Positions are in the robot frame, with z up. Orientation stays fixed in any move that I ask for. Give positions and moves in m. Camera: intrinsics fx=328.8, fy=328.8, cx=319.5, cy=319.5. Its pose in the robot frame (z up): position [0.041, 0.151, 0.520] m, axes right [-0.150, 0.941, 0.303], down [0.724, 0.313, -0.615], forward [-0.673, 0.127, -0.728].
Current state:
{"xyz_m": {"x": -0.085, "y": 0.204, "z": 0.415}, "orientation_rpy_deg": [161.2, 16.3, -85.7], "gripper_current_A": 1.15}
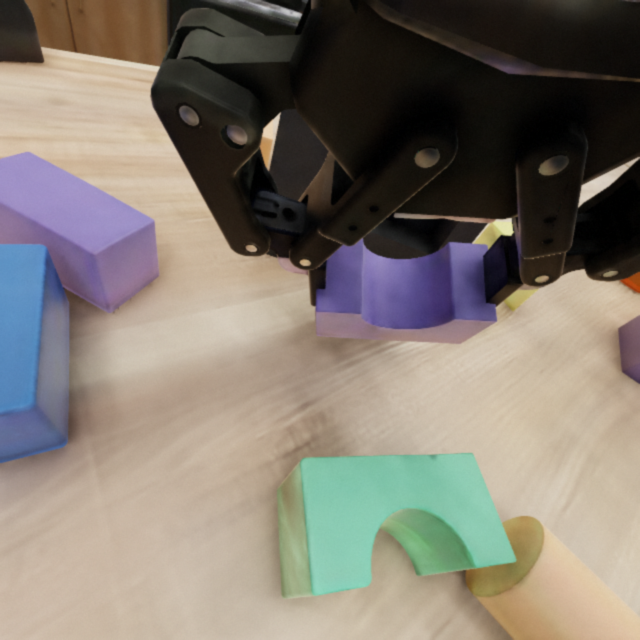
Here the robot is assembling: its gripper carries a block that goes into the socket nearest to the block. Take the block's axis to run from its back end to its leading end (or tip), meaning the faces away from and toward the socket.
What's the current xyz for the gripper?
{"x": -0.085, "y": 0.204, "z": 0.415}
